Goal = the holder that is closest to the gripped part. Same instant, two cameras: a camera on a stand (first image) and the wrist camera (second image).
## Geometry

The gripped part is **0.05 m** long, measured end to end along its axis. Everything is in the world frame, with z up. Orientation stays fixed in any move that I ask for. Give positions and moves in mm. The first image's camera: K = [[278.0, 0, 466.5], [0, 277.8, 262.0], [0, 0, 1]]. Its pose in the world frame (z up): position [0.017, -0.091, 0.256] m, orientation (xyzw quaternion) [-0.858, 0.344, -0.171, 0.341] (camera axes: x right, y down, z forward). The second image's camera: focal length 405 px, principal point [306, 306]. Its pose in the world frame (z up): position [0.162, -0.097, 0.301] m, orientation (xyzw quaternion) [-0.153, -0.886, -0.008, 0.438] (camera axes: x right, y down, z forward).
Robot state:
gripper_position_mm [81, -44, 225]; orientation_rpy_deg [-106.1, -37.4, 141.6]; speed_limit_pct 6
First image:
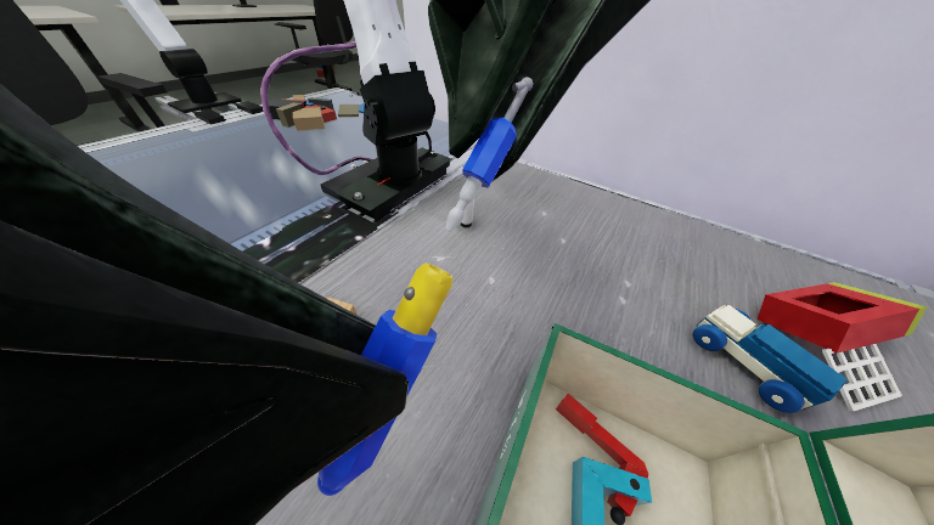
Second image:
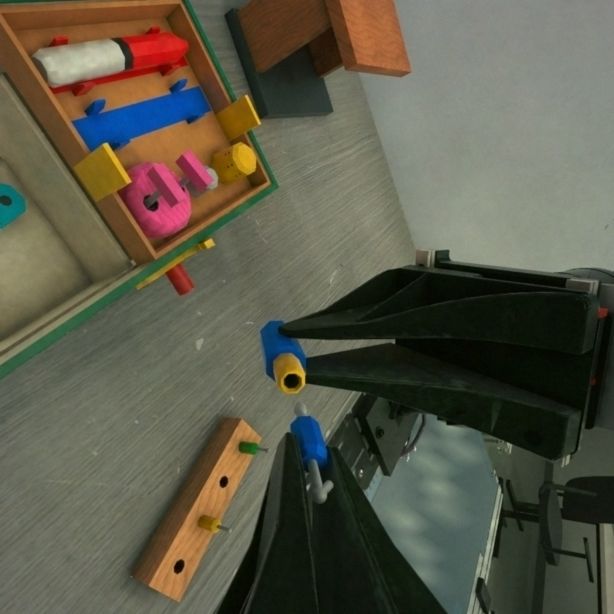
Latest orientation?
[-106.1, -37.4, 141.6]
